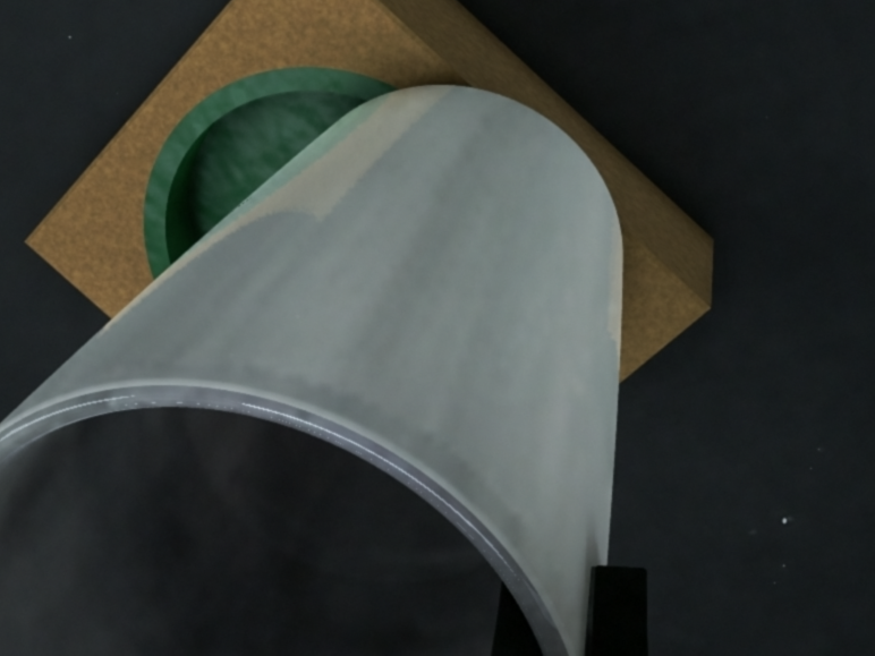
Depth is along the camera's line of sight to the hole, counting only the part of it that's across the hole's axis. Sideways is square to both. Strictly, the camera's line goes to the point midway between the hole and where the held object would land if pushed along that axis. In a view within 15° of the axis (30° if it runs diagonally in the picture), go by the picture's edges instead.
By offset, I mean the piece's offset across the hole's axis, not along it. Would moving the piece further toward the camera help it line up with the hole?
No
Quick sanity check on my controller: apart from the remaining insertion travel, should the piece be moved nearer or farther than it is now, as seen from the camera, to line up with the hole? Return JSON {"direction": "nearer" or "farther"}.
{"direction": "farther"}
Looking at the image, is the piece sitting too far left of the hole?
No
